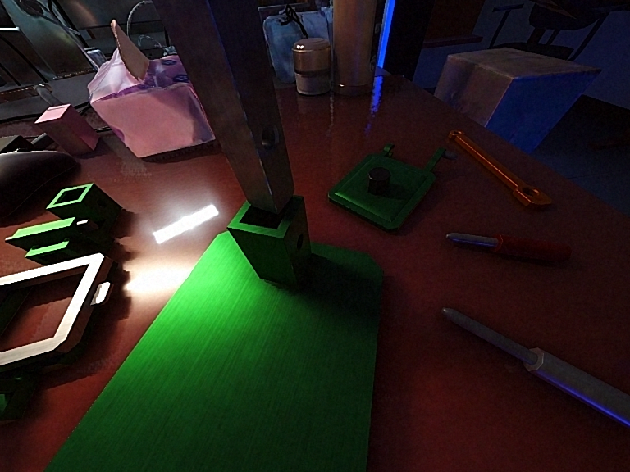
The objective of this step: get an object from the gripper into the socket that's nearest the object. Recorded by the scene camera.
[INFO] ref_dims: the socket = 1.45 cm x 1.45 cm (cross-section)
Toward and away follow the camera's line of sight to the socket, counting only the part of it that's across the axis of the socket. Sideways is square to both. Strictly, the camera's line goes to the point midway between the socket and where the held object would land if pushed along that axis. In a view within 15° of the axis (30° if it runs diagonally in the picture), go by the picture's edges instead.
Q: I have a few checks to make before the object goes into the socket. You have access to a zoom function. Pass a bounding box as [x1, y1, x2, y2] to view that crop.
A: [180, 50, 420, 290]
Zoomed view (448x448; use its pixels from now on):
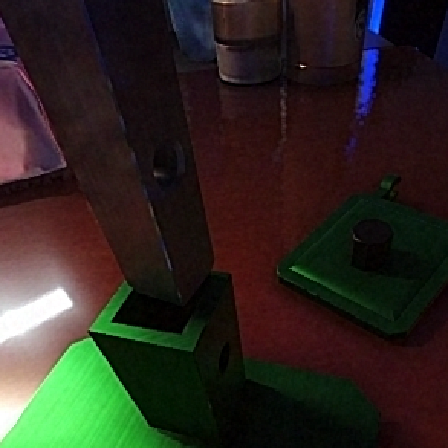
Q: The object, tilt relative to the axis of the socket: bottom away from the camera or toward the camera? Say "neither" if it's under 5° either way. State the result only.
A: neither
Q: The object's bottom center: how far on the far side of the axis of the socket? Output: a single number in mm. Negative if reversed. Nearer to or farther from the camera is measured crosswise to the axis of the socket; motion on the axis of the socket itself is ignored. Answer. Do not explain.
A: 3
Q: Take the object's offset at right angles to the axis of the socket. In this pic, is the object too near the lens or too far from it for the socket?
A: Too far
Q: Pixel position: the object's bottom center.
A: (175, 281)
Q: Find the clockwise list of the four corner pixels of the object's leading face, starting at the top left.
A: (167, 257), (214, 270), (184, 309), (134, 293)
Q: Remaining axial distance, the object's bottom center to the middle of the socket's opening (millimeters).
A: 1 mm
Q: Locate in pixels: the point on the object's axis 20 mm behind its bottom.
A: (147, 199)
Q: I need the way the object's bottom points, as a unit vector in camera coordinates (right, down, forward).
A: [0.08, 0.60, 0.80]
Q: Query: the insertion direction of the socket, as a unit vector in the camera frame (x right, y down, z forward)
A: [0.06, 0.61, 0.79]
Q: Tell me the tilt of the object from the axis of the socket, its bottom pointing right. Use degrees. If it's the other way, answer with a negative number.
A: 1
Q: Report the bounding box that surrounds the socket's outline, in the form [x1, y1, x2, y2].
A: [114, 272, 208, 333]
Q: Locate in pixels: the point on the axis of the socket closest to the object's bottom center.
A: (161, 296)
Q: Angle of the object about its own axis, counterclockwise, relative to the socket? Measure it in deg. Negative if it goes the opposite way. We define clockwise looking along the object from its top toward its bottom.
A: -9
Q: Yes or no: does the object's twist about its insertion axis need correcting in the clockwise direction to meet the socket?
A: No
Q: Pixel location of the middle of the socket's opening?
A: (163, 300)
